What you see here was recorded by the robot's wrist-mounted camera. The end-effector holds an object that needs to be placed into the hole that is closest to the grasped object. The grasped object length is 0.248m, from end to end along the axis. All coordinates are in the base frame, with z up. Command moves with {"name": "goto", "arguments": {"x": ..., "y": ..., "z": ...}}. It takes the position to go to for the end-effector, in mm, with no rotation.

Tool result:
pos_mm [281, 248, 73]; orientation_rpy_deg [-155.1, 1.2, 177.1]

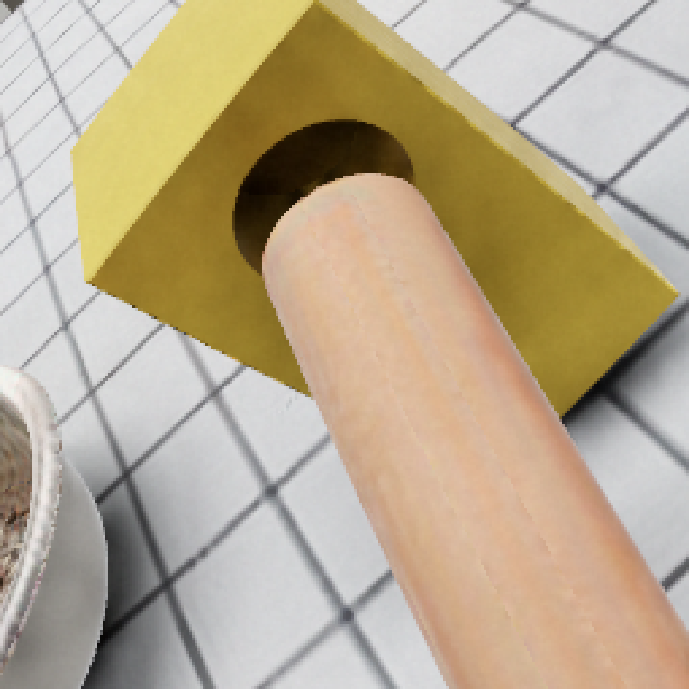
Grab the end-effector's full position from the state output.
[281, 248, 73]

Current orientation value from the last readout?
[-155.1, 1.2, 177.1]

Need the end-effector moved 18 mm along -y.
{"name": "goto", "arguments": {"x": 281, "y": 230, "z": 73}}
